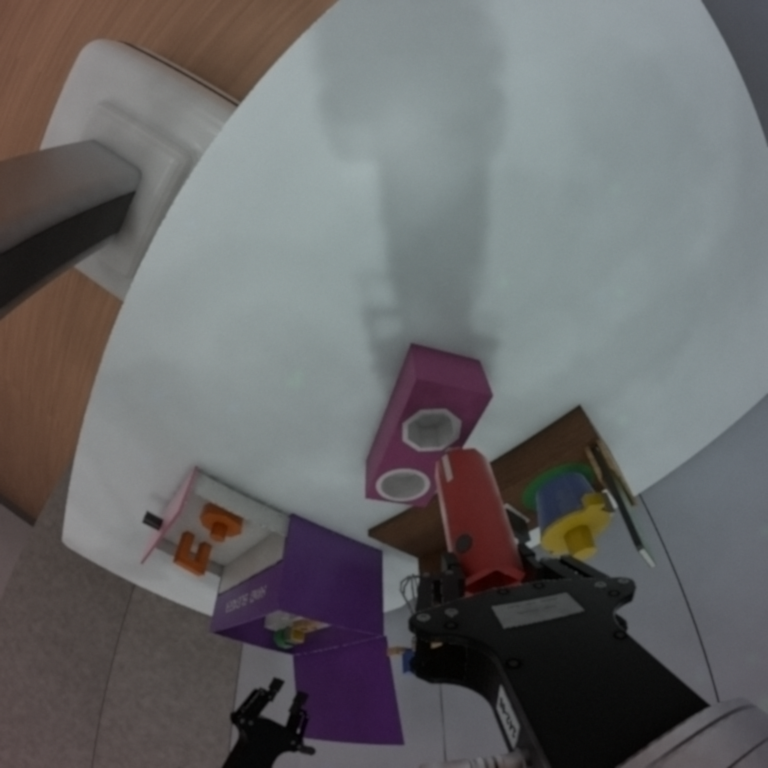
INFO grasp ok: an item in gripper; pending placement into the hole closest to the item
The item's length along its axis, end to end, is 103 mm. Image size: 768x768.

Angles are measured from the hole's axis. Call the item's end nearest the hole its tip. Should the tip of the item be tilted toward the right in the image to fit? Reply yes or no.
yes
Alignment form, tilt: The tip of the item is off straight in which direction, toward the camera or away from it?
The tip is off straight by 6° away from the camera.
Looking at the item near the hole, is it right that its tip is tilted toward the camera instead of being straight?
No
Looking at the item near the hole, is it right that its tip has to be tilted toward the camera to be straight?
Yes
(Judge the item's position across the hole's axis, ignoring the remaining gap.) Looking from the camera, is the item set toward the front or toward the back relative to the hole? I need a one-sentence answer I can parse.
It is set toward the back.
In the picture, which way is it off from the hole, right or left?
right
